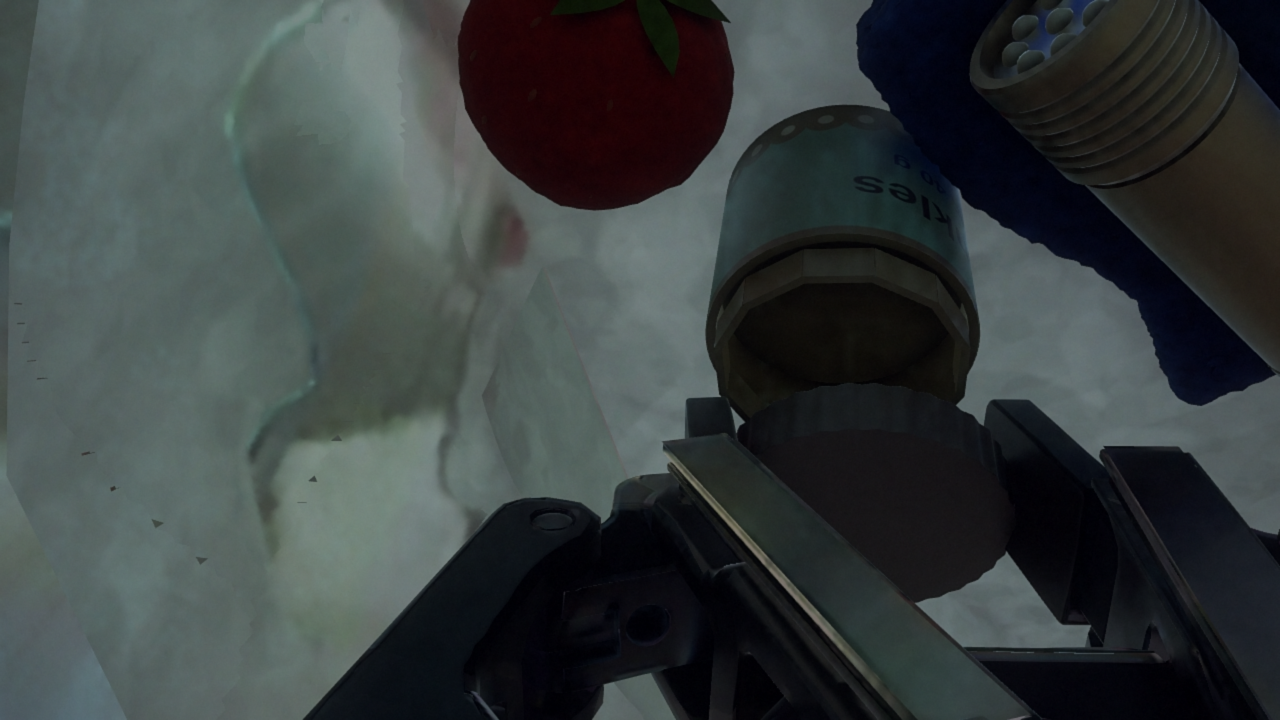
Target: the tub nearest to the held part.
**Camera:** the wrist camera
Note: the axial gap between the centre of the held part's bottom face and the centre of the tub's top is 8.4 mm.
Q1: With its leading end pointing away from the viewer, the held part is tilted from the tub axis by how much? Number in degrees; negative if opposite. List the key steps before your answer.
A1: Leading end at [859, 481]
10 mm back along its center line: [860, 527]
If it were straight, that would be at [860, 527]
The difference has a component of 0.0 px away from the viewer
At about 3.64 px/mm, that's 0.0 / 3.64 = 0.0 mm
Its rear end leans asin(0.0 / 10) = 0° that way
=> 0
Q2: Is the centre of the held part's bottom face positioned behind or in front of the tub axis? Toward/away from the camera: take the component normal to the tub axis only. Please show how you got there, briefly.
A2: Leading end at [859, 481], tub at [838, 373]
Gap along the axis ≈ 8.4 mm
Pushed straight on, it lands at [859, 444]
Its miss has a component of 70.7 px away from the viewer
Scale that way ≈ 3.95 px/mm
Offset = 70.7 / 3.95 = 17.9 mm
=> Behind
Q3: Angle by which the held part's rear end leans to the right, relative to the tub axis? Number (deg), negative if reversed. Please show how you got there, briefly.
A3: Leading end at [859, 481]
10 mm back along its center line: [860, 527]
If it were straight, that would be at [860, 527]
The difference has a component of 0.2 px to the right
At about 6.17 px/mm, that's 0.2 / 6.17 = 0.0 mm
Its rear end leans asin(0.0 / 10) = 0° that way
=> 0
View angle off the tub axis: 44°
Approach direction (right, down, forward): [0.16, -0.69, 0.71]
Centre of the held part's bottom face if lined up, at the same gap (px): [838, 410]
